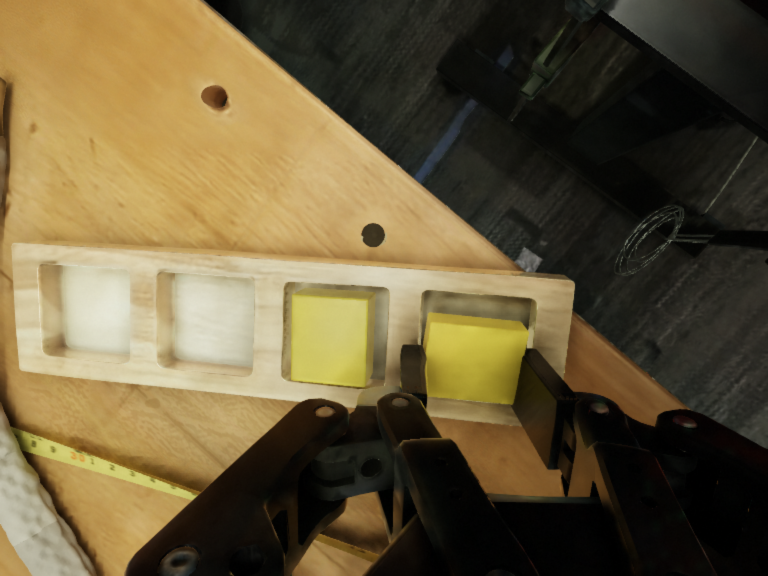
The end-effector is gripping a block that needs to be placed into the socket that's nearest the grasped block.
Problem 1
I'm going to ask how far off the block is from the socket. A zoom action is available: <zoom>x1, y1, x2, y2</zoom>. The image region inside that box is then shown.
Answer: <zoom>350, 230, 580, 460</zoom>
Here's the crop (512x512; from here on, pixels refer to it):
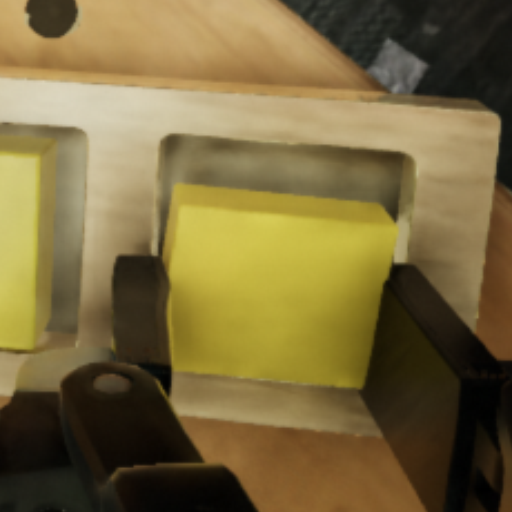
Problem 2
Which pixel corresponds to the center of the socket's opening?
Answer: x=276, y=262
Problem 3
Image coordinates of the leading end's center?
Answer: x=262, y=271
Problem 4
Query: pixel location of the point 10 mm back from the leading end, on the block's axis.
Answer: x=273, y=298
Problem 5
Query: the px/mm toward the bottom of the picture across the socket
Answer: 6.2
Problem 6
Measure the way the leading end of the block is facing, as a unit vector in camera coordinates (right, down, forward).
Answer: [0.00, -0.27, 0.96]
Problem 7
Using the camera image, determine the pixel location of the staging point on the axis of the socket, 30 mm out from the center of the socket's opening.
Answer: x=283, y=320
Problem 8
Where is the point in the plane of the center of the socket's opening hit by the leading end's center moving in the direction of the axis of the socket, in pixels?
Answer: x=262, y=265
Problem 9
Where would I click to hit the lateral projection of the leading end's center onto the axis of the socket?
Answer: x=276, y=268
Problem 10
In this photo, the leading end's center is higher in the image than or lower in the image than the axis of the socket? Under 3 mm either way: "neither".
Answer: neither
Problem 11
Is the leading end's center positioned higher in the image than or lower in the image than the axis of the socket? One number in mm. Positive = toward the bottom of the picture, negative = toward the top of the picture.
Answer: 0.5
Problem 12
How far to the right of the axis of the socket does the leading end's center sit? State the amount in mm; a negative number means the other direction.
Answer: -2.1
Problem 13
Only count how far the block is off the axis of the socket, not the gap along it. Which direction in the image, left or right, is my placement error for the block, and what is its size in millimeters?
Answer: Left, 2.1 mm
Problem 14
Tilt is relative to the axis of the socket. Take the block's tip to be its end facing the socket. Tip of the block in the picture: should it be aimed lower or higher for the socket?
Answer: lower
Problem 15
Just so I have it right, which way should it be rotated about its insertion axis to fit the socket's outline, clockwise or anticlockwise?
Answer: Anticlockwise
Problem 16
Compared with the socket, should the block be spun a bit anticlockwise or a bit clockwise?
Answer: anticlockwise
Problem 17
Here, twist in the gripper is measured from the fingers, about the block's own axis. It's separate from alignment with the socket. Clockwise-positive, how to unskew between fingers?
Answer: -4°
